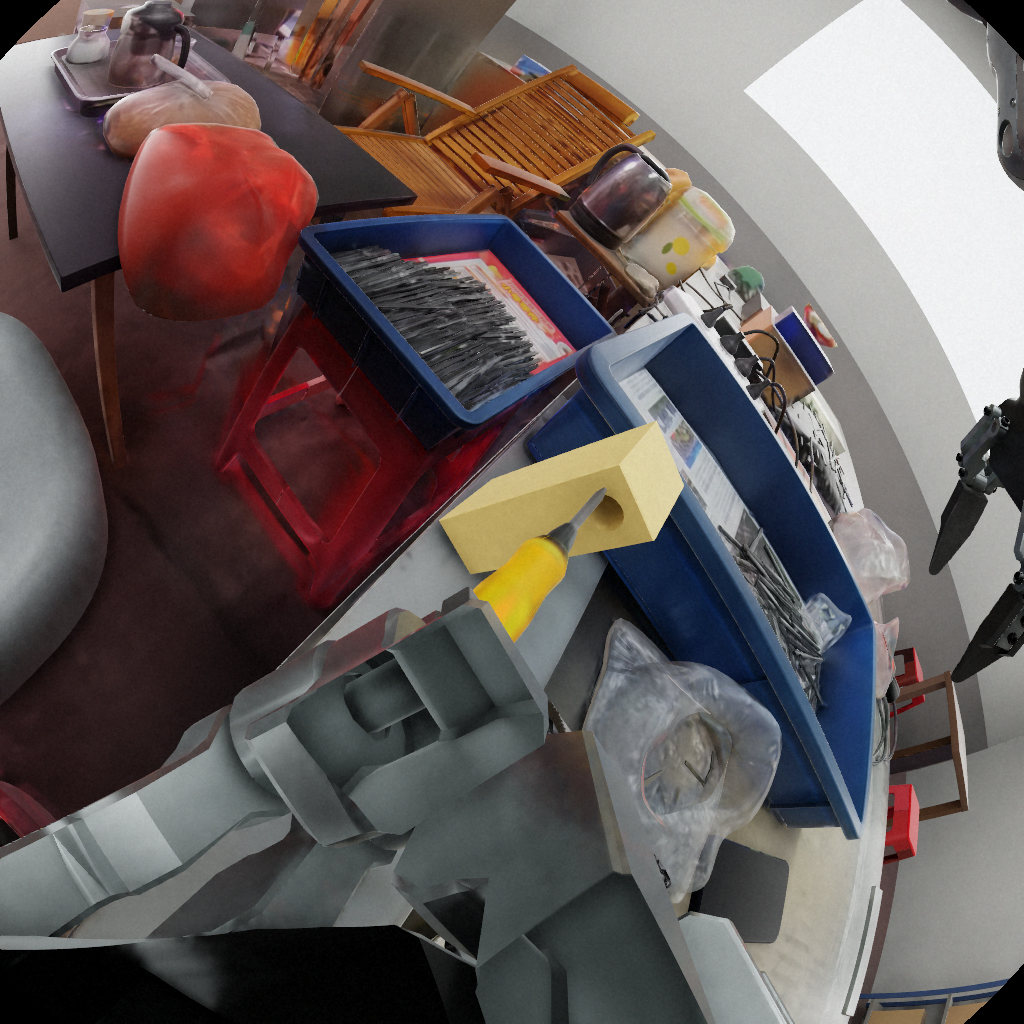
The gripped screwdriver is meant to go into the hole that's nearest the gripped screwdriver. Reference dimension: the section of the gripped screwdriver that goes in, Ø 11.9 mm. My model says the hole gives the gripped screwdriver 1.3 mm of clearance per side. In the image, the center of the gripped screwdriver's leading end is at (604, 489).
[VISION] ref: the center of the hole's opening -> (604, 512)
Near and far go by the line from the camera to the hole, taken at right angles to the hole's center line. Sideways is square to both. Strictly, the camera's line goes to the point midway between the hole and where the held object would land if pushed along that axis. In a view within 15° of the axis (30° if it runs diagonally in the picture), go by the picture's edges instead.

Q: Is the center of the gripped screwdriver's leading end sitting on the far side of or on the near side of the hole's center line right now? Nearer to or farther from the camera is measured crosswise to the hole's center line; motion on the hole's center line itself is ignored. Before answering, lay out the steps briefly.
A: Leading end at (604, 489), hole at (604, 512)
Gap along the axis ≈ 3.4 mm
Pushed straight in, it lands at (608, 484)
Its miss has a component of 24.3 px to the near side
Scale that way ≈ 2.36 px/mm
Offset = 24.3 / 2.36 = 10.3 mm
So: Near side
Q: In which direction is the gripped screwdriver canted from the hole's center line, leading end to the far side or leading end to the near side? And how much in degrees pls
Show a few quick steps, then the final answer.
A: Leading end at (604, 489)
50 mm back along its center line: (527, 577)
If it were straight, that would be at (529, 576)
The difference has a component of 1.6 px to the far side
At about 2.59 px/mm, that's 1.6 / 2.59 = 0.6 mm
Its rear end leans asin(0.6 / 50) = 1° that way, so its leading end points to the near side
So: Near side, 1°
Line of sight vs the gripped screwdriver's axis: 36°
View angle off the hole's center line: 37°
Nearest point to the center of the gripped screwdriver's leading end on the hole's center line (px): (600, 517)
